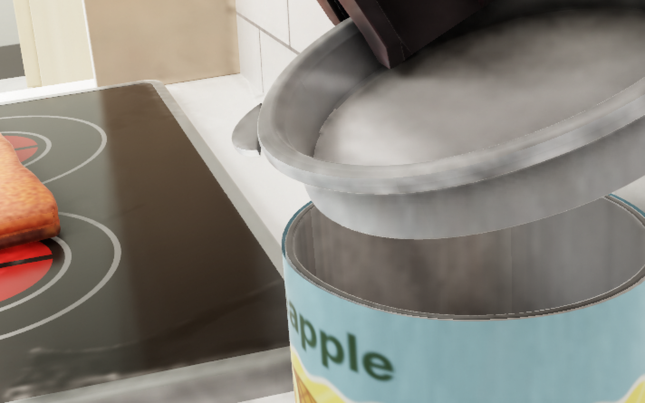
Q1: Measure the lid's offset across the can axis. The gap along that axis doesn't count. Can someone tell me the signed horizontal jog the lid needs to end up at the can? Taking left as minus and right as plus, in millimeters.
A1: -5.8 mm

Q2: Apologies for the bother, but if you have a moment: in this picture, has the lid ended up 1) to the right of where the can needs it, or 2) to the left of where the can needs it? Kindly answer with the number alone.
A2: 1

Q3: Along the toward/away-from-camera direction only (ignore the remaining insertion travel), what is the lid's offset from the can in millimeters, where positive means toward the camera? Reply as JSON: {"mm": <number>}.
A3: {"mm": 23.3}

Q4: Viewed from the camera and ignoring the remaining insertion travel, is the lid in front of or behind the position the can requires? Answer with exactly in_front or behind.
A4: in_front

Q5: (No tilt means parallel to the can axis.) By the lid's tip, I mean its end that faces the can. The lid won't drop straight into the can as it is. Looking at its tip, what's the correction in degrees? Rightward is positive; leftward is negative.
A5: -16°

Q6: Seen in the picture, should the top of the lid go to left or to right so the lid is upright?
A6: right

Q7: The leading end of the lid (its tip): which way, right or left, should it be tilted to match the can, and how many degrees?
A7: Left, 16°

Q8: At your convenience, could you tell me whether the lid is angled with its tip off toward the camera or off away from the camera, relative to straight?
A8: Away
